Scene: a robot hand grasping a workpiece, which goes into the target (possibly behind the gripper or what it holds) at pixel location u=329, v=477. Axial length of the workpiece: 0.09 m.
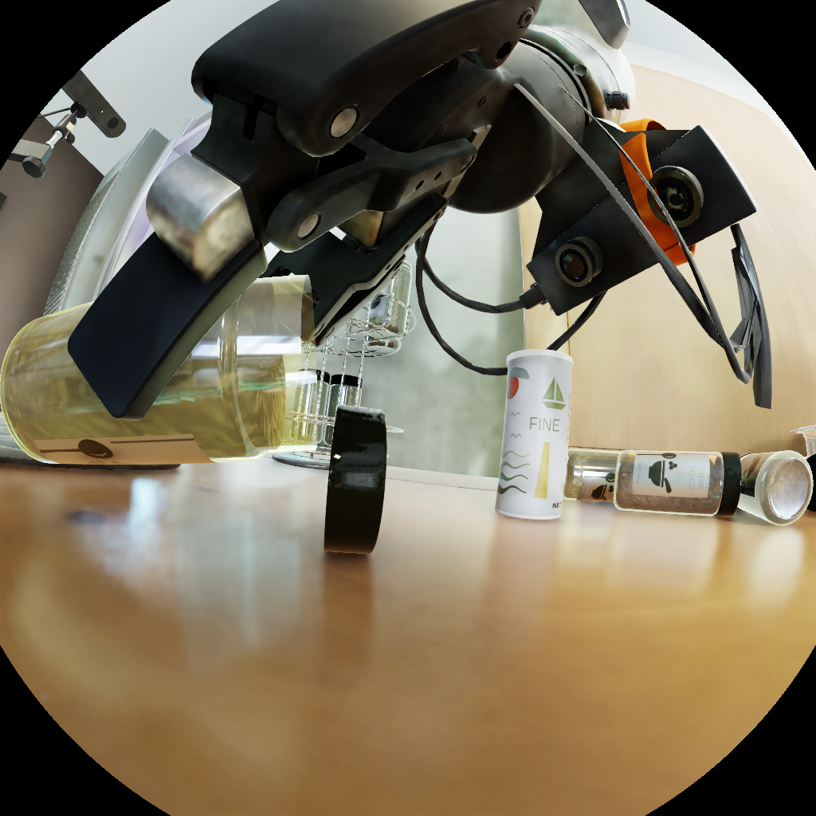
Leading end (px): [310, 362]
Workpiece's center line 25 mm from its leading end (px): [209, 370]
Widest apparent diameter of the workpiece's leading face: 175 px
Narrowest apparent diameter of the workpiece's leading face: 15 px
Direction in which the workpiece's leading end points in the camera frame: [0.98, -0.06, 0.21]
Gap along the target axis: 7.0 mm
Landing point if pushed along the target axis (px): [341, 366]
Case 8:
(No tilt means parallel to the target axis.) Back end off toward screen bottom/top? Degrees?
Toward screen bottom, 10°
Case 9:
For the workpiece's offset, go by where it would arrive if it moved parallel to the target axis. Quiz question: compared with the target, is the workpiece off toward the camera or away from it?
Toward it
